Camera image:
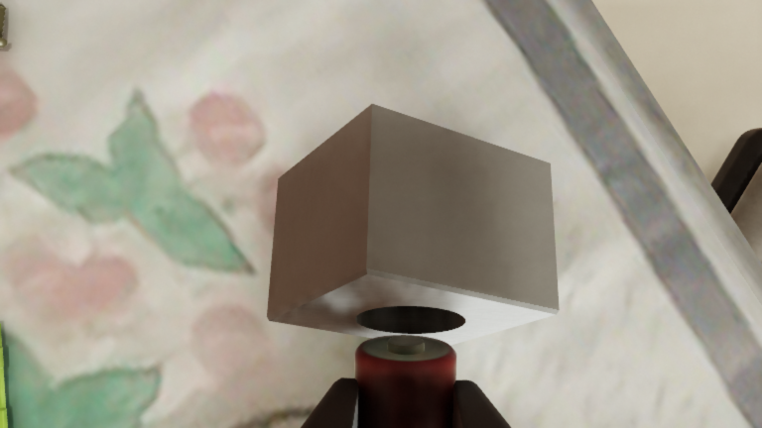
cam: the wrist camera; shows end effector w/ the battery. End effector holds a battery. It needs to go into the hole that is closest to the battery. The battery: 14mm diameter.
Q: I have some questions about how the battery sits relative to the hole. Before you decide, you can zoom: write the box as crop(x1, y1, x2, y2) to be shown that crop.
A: crop(270, 188, 510, 428)
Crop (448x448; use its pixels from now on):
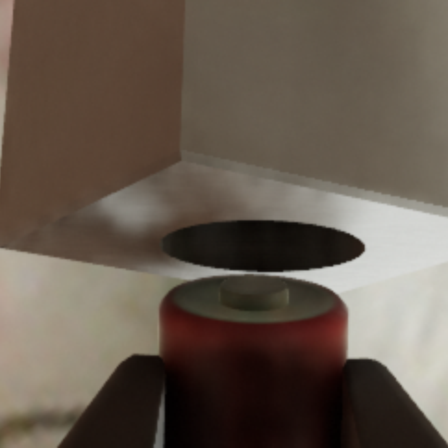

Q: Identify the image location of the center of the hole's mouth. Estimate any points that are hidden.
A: (262, 247)

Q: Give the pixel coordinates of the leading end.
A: (254, 282)

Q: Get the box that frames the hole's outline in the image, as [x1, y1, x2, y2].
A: [160, 220, 365, 272]

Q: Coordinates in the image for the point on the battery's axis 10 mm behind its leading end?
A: (251, 412)

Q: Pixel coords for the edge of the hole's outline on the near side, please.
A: (262, 220)

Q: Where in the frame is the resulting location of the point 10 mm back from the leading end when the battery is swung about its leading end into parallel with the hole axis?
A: (251, 420)

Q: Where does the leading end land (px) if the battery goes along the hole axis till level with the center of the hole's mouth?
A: (254, 242)

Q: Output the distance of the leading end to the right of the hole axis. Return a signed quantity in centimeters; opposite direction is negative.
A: -0.06

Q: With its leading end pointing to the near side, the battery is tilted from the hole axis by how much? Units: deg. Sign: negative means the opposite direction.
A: 29

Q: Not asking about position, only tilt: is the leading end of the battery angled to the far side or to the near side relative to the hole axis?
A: Near side

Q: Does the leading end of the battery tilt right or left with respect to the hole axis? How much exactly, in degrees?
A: 0°

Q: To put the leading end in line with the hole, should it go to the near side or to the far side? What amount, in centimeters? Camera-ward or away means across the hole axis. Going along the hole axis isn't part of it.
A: Far side, 0.15 cm

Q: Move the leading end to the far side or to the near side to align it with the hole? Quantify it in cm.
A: Far side, 0.15 cm
